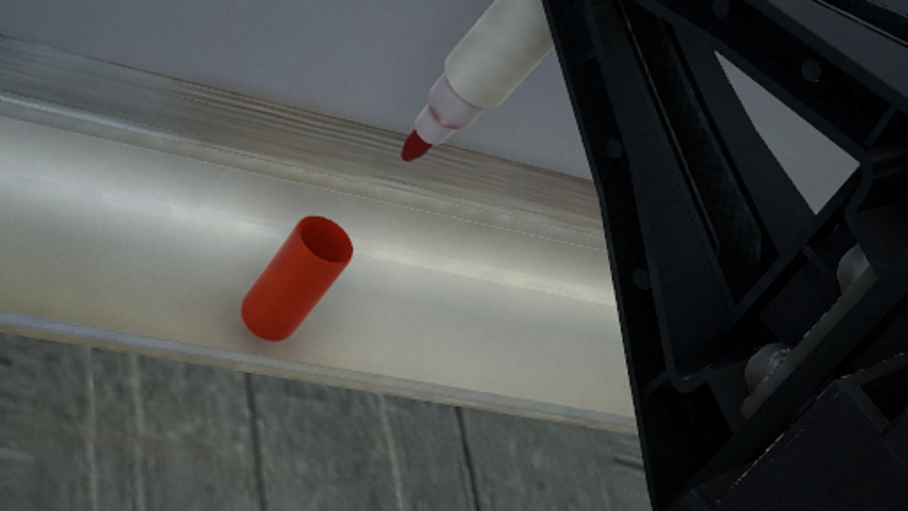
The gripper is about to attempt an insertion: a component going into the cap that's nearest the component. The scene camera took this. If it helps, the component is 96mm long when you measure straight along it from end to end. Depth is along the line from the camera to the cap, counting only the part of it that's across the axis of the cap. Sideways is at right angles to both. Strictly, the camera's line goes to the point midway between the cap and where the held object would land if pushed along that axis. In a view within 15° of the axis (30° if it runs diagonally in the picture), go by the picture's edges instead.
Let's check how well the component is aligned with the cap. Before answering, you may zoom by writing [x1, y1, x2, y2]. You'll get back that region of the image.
[220, 0, 590, 370]
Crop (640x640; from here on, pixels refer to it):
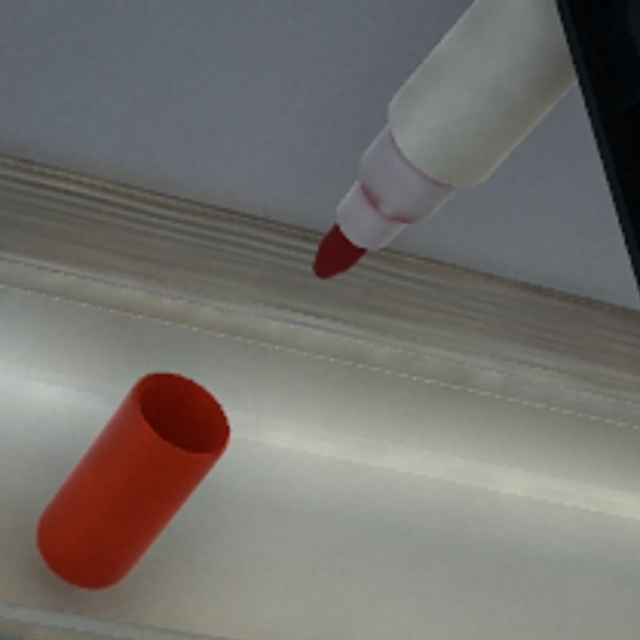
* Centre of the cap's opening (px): [182, 414]
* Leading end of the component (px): [318, 273]
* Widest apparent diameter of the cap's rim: 95 px
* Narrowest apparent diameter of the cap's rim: 61 px
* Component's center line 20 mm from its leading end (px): [436, 141]
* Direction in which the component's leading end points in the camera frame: [-0.53, 0.55, 0.64]
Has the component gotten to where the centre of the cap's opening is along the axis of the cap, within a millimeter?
No
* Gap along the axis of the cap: 20.7 mm
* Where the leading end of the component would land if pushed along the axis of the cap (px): [212, 409]
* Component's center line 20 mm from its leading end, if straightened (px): [430, 131]
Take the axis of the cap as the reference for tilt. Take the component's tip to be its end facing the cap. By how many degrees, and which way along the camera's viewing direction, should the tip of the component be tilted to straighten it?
2° toward the camera
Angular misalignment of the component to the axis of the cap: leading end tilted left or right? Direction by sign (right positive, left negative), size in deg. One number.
-3
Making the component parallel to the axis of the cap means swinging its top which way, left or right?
Left
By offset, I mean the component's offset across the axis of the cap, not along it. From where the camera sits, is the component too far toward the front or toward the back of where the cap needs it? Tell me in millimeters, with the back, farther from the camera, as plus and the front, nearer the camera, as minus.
+3.2 mm
